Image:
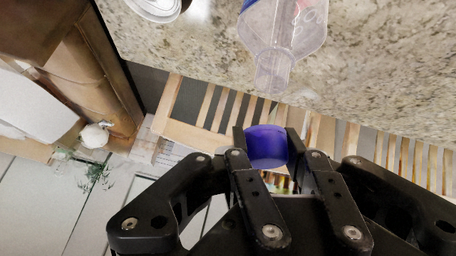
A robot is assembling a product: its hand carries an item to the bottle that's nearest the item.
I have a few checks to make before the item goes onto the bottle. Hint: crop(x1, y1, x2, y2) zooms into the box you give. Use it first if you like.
crop(200, 60, 350, 210)
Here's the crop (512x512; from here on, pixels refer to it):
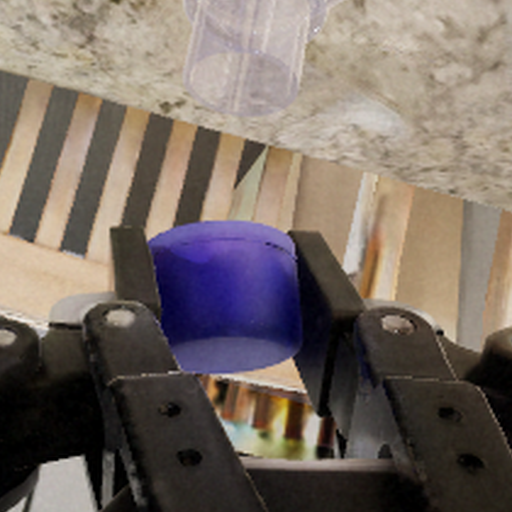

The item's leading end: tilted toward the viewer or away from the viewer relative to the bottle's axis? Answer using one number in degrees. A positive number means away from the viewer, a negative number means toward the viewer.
1

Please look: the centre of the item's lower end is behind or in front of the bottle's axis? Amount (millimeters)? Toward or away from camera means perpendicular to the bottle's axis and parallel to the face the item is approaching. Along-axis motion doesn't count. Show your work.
Leading end at (215, 252), bottle at (239, 83)
Gap along the axis ≈ 38.3 mm
Pushed straight on, it lands at (244, 98)
Its miss has a component of 13.7 px away from the viewer
Scale that way ≈ 2.66 px/mm
Offset = 13.7 / 2.66 = 5.2 mm
Answer: behind, 5.2 mm
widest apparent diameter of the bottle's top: 118 px
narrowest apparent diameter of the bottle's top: 69 px
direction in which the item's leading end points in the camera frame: [0.00, -0.90, 0.43]
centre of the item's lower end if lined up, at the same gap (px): (209, 240)
